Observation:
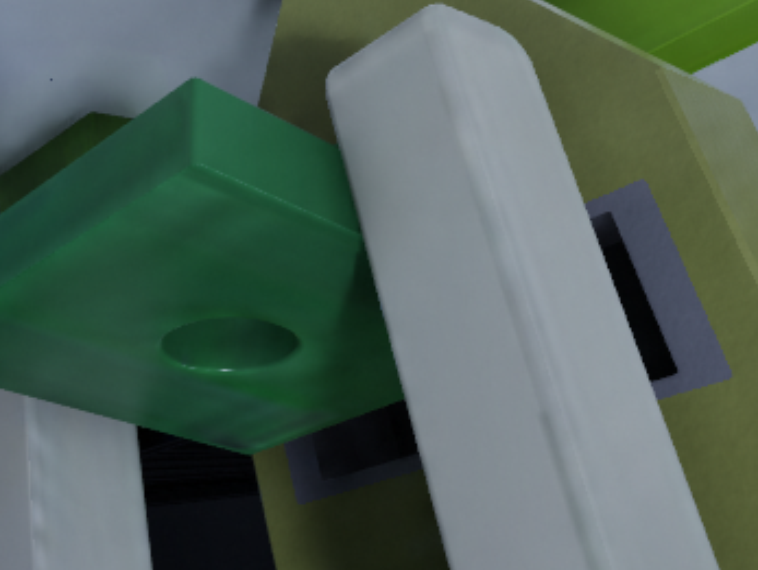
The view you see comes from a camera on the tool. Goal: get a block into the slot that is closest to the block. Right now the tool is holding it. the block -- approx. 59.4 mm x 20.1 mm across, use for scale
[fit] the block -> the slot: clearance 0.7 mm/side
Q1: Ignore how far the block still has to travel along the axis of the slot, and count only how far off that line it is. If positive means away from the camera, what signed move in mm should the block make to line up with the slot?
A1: -3.1 mm

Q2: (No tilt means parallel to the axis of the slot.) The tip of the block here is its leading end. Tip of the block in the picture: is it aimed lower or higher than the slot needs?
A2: lower

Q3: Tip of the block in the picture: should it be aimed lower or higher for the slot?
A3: higher

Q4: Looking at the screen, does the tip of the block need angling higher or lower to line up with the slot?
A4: Higher

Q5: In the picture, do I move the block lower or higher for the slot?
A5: Move it lower in the picture.

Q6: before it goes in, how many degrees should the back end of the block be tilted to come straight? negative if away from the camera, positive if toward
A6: +7°
